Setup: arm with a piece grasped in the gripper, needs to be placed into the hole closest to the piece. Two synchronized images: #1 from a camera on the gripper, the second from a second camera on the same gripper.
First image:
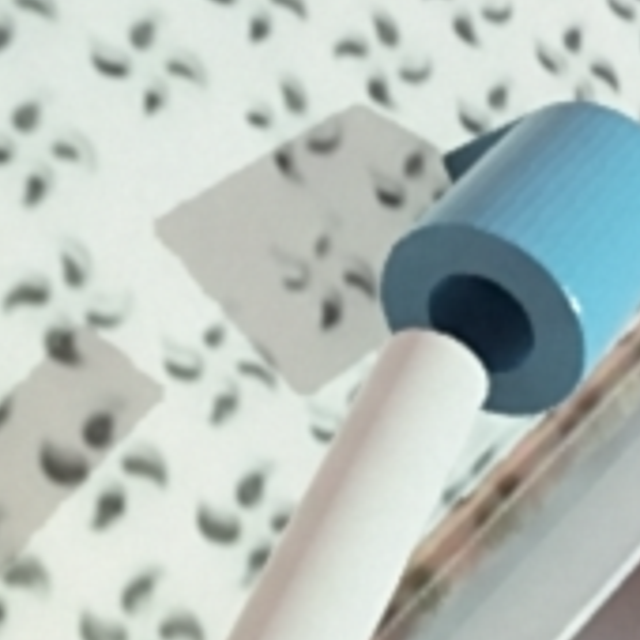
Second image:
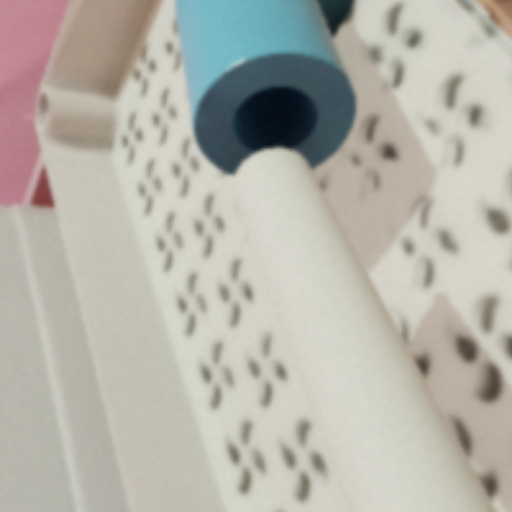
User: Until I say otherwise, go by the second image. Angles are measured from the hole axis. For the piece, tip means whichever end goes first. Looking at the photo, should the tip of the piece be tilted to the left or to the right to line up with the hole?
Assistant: To the right.

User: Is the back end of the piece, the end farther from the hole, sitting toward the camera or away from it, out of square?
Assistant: Toward the camera

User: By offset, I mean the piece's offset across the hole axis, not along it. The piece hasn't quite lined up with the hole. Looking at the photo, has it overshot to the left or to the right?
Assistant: It has overshot to the left.

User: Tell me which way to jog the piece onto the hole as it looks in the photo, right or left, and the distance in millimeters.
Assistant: Right, 4 millimeters

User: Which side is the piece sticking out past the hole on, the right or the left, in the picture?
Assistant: left
